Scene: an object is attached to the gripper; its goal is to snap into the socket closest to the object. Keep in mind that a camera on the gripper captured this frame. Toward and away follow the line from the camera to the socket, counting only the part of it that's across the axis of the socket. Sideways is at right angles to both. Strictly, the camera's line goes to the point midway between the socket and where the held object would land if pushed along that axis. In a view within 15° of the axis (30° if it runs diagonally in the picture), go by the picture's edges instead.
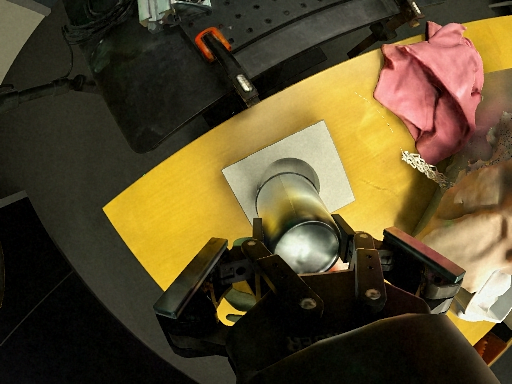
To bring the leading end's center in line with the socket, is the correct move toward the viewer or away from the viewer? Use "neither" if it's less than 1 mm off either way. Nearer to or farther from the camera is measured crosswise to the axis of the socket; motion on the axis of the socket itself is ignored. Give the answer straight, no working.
toward

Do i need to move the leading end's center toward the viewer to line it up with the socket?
yes

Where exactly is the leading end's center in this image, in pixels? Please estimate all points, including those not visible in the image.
(287, 203)

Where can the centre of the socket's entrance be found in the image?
(289, 189)

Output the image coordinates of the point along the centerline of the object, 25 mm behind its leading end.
(291, 212)

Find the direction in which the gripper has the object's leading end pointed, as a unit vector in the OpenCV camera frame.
[0.00, -0.29, 0.96]

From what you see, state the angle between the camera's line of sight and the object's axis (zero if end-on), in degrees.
22

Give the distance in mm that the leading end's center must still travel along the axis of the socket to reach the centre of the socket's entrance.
Can't tell exactly from this far: probably 10 to 35 mm. A closer look would help.

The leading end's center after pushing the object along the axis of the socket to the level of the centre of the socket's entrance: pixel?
(284, 196)
